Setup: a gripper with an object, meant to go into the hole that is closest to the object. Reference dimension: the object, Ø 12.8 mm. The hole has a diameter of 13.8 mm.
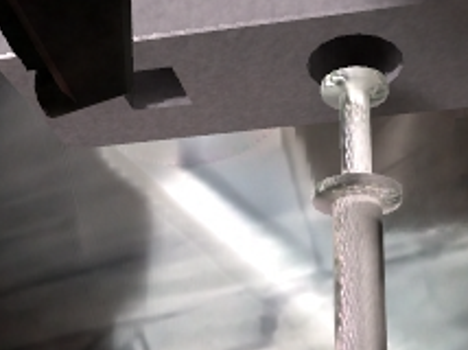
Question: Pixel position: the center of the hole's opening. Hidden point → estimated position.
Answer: (355, 65)
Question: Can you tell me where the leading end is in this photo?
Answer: (354, 85)
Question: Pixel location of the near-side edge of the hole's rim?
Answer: (354, 33)
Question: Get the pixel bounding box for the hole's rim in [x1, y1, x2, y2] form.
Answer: [307, 34, 403, 92]
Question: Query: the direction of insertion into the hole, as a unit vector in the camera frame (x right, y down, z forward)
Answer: [0.00, -0.95, 0.32]
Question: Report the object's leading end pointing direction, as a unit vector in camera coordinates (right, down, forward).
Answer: [0.00, -0.96, 0.26]
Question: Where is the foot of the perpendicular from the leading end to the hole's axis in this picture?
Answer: (355, 71)
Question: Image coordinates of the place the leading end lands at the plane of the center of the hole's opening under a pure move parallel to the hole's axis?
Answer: (354, 78)
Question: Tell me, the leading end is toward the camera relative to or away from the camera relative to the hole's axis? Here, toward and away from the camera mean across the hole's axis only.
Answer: Away
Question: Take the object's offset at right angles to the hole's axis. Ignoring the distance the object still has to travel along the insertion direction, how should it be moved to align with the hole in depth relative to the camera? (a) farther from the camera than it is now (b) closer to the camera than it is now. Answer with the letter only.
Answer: b
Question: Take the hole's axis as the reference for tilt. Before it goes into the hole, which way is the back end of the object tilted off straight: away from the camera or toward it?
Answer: The back end is tilted 4° away from the camera.
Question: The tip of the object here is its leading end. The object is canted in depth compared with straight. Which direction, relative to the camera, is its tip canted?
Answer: Toward the camera
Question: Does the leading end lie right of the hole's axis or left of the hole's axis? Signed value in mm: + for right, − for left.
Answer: 0
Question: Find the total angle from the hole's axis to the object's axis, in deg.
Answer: 4 deg
